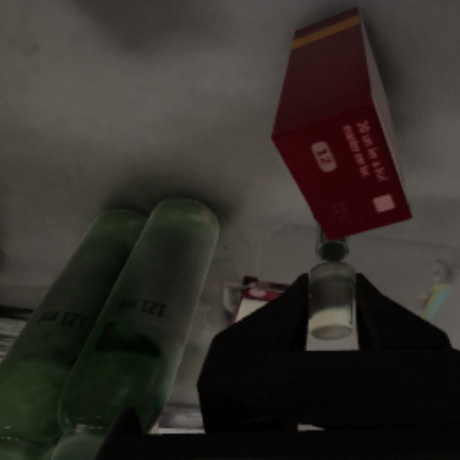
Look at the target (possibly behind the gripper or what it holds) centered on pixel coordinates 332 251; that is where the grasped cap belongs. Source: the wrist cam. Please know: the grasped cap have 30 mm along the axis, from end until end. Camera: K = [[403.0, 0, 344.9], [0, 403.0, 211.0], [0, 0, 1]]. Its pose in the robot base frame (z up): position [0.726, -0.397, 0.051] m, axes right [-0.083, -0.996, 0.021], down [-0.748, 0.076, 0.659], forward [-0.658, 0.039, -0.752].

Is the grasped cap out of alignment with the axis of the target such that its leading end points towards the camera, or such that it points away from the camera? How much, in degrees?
Towards, 11°
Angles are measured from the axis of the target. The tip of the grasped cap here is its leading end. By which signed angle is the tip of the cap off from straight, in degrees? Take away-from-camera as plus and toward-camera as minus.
-11°
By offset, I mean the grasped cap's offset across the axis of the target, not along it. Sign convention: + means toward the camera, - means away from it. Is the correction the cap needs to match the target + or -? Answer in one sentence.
The correction is -.
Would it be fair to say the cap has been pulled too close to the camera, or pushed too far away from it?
pulled
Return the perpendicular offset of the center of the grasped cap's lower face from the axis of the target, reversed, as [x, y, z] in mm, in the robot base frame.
[-2.8, 0.3, 0.0]
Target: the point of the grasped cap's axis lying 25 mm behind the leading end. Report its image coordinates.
[331, 323]
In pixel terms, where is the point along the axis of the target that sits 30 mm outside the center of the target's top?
[332, 300]
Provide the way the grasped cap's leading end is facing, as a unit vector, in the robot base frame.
[0.20, -0.03, -0.98]
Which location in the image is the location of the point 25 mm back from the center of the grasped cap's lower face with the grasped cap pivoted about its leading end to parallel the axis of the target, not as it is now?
[332, 317]
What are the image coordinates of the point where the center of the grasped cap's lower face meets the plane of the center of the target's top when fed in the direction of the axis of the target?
[332, 247]
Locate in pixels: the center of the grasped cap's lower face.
[332, 271]
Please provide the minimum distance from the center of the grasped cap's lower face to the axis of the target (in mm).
2.8 mm
